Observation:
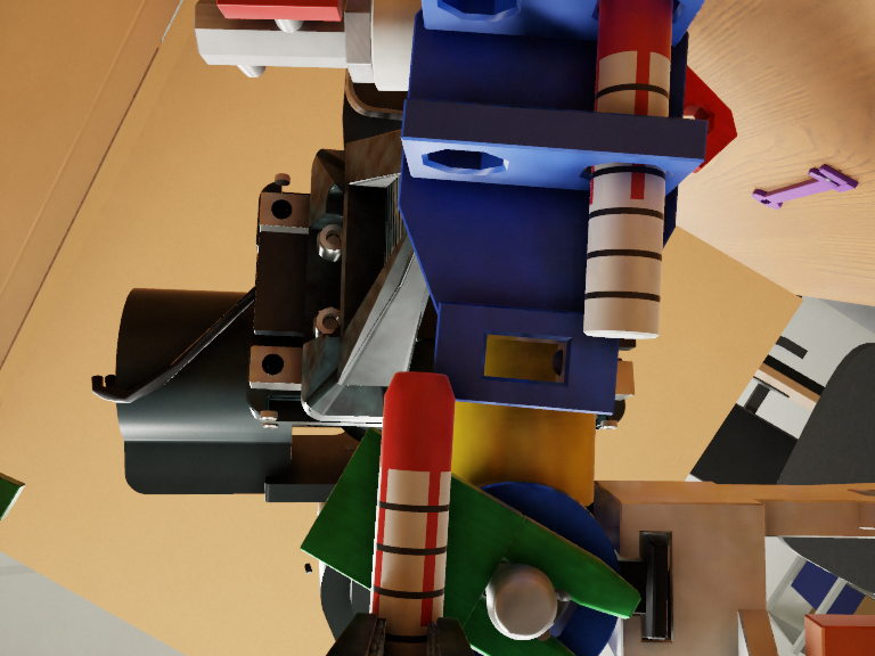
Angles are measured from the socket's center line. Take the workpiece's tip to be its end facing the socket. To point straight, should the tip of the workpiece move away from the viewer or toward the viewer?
toward
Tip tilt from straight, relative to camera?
4° away from the camera.
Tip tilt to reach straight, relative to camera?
4° toward the camera.
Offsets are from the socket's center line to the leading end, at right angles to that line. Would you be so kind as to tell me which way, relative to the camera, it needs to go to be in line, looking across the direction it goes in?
Toward the camera
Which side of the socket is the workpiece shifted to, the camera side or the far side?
The far side, 2.9 mm.
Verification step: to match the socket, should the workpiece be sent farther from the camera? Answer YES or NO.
NO
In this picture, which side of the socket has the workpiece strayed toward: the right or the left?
It has strayed toward the left.
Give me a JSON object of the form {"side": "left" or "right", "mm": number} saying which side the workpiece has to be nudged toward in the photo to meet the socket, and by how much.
{"side": "right", "mm": 3.6}
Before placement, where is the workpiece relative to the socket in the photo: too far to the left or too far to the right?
It's too far to the left.
